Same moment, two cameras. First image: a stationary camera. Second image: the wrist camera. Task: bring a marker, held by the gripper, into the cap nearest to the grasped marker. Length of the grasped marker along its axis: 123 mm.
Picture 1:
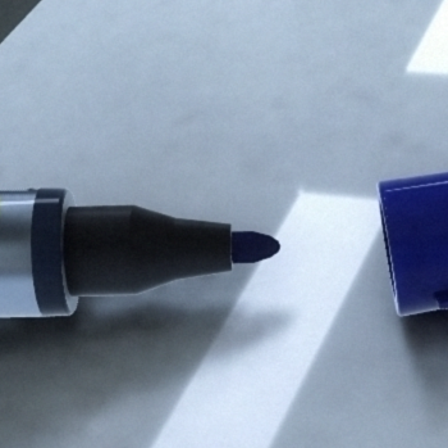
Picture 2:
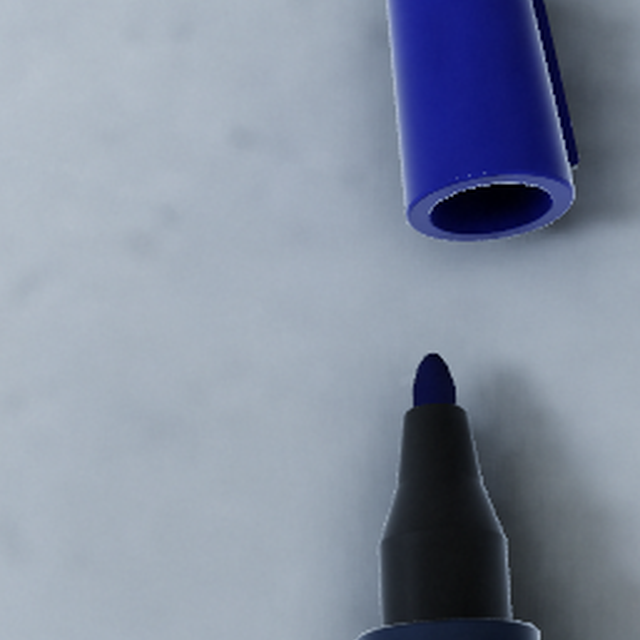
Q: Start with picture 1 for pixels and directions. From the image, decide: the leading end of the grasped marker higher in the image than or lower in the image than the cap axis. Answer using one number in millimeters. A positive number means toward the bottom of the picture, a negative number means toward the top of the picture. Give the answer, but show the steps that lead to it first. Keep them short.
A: Leading end at [280, 246], cap at [387, 249]
Gap along the axis ≈ 14.6 mm
Pushed straight in, it lands at [382, 229]
Its miss has a component of 20.0 px toward the top of the picture
Scale that way ≈ 7.21 px/mm
Offset = 20.0 / 7.21 = 2.8 mm
Final answer: -2.8
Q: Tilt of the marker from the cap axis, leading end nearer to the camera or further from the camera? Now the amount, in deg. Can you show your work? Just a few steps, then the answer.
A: Leading end at [280, 246]
30 mm back along its center line: [73, 251]
If it were straight, that would be at [76, 279]
The difference has a component of 0.8 px nearer to the camera
At about 1.28 px/mm, that's 0.8 / 1.28 = 0.6 mm
Its rear end leans asin(0.6 / 30) = 1° that way, so its leading end points further from the camera
Final answer: further, 1°
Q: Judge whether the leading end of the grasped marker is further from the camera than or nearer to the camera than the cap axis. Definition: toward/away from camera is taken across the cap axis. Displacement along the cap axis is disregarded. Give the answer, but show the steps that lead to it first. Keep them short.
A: Picture 1: leading end at [280, 246], cap at [387, 249]
Picture 2: leading end at [431, 353], cap at [491, 209]
Let g be the gap along the axis, d the offset away from picture 1's camera, and s the offset downward in picture 1
s ≈ -2.8 mm
In picture 1 it looks 14.9 mm out along the axis: 1.0 g + 0.04 d = 14.9
In picture 2 it looks -8.5 mm across the axis (right is positive): -0.85 d + 0.53 s = -8.5
Solving: g = 14.6 mm, d = 8.3 mm
Final answer: further
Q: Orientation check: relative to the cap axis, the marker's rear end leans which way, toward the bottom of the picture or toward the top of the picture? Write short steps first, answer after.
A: Leading end at [280, 246]
30 mm back along its center line: [73, 251]
If it were straight, that would be at [76, 279]
The difference has a component of 28.6 px toward the top of the picture
At about 6.93 px/mm, that's 28.6 / 6.93 = 4.1 mm
Its rear end leans asin(4.1 / 30) = 8° that way, so its leading end points toward the bottom of the picture
Final answer: up
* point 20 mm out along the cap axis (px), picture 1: [242, 272]
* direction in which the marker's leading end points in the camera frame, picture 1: [1.00, -0.02, -0.07]
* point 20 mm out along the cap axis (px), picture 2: [517, 386]
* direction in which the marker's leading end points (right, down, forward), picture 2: [-0.04, -0.93, 0.37]
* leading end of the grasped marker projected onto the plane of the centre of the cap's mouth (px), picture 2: [416, 228]
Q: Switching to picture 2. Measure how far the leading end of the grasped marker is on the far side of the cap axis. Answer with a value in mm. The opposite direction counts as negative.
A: 2.3
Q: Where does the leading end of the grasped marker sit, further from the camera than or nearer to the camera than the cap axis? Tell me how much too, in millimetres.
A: further, 2.3 mm
